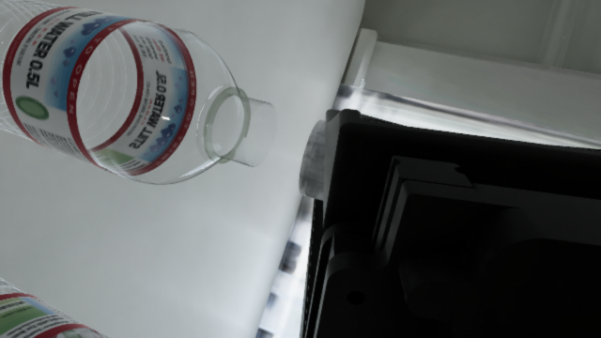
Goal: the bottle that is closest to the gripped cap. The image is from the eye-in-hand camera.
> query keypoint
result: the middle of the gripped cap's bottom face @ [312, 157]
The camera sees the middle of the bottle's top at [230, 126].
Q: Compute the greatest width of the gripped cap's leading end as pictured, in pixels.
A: 78 px
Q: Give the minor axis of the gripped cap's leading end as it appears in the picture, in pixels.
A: 17 px
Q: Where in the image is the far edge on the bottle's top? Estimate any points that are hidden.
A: [248, 132]
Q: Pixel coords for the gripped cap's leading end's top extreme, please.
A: [322, 120]
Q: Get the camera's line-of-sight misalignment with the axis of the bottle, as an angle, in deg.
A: 59°
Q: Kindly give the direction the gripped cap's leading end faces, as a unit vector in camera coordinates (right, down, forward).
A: [-0.94, -0.25, 0.24]
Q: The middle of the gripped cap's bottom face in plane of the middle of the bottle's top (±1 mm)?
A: No
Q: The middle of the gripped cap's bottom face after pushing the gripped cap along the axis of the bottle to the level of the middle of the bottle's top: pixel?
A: [236, 135]
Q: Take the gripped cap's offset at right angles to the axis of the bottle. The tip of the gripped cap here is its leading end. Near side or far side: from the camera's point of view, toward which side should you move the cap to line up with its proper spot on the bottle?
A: Near side
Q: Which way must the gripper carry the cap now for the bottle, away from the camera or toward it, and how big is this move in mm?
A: Toward the camera, 5.8 mm.
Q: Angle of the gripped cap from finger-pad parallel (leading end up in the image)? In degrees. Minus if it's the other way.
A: 0
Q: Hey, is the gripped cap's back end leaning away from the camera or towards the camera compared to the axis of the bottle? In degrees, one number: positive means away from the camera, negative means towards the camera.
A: 5
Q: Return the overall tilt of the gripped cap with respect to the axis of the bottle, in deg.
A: 5°
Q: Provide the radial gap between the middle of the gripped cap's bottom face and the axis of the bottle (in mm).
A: 6.4 mm
